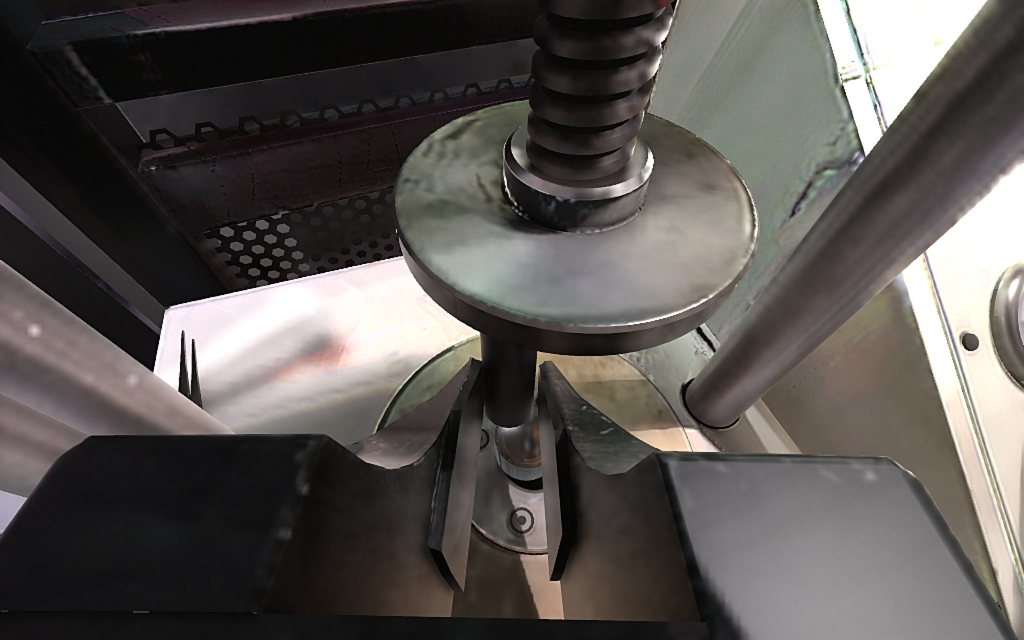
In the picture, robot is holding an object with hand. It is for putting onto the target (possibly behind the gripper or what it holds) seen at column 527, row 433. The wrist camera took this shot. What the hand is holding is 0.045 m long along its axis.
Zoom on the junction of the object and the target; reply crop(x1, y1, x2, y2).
crop(430, 280, 660, 510)
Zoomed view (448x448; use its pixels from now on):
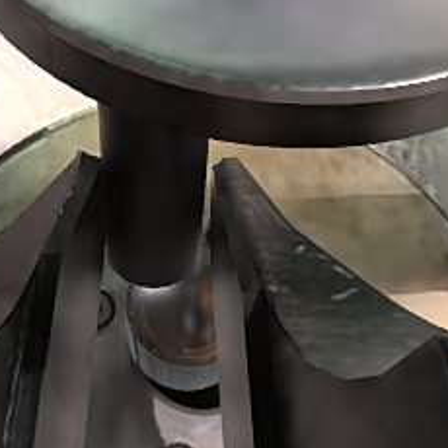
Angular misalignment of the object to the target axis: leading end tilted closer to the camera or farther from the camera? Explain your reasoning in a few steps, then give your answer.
If it were straight, the object would be seen about 25° from end-on
It's seen about 35° from end-on
Its upper end leans 35 - 25 = 10° farther from the camera, so its leading end points closer to the camera
=> Closer
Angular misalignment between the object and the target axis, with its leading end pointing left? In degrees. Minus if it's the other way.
-1
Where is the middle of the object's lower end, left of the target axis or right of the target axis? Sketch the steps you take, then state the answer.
Leading end at (153, 249), target at (190, 298)
Gap along the axis ≈ 4.3 mm
Pushed straight on, it lands at (153, 258)
Its miss has a component of 39.4 px left
Scale that way ≈ 5.24 px/mm
Offset = 39.4 / 5.24 = 7.5 mm
=> Left
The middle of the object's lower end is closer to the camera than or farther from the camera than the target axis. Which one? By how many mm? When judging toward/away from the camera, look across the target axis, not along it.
Farther, 7.4 mm
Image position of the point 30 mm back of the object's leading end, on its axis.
(154, 142)
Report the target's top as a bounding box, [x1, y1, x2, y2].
[126, 239, 253, 362]
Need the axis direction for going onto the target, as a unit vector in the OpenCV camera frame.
[-0.02, 0.59, 0.80]
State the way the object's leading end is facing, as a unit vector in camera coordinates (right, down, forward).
[-0.01, 0.73, 0.68]
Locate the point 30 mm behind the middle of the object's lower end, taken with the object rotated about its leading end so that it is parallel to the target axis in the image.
(155, 169)
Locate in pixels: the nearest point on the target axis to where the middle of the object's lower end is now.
(191, 289)
